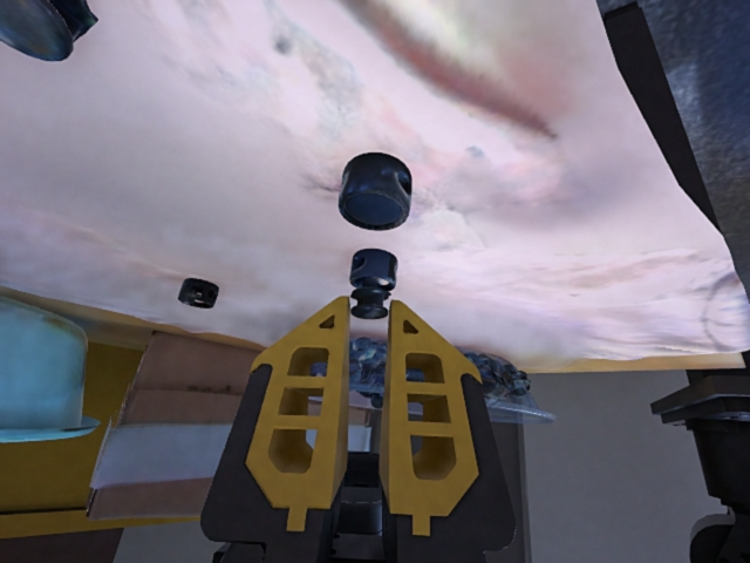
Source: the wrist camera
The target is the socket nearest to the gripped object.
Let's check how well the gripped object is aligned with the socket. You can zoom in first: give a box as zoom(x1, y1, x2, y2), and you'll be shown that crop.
zoom(300, 230, 420, 350)
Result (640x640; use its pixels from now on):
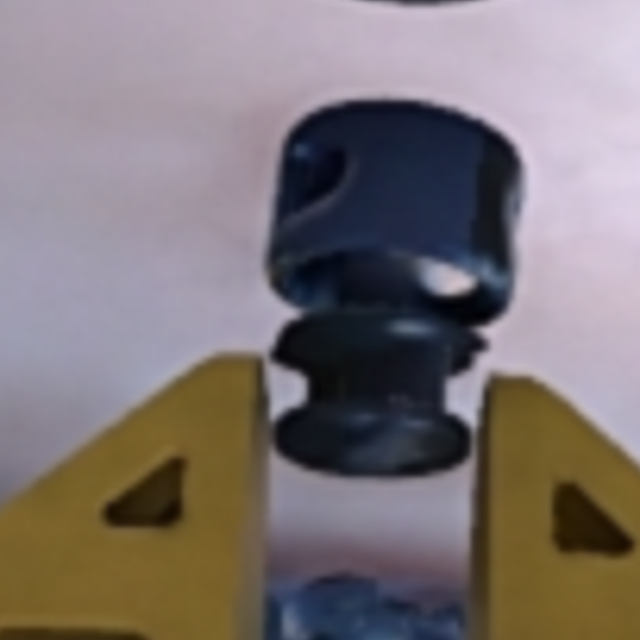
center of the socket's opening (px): (387,294)
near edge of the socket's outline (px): (392,253)
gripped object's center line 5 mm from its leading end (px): (373,413)
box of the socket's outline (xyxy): [286, 252, 490, 331]
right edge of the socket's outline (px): (490,306)
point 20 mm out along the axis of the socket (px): (352,598)
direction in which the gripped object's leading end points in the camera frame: [0.04, -0.92, 0.39]
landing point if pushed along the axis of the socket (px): (380,310)
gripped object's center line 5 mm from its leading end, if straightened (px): (368,413)
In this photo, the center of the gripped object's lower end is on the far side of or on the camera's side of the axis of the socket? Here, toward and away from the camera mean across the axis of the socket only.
far side
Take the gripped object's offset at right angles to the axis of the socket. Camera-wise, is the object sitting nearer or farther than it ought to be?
farther
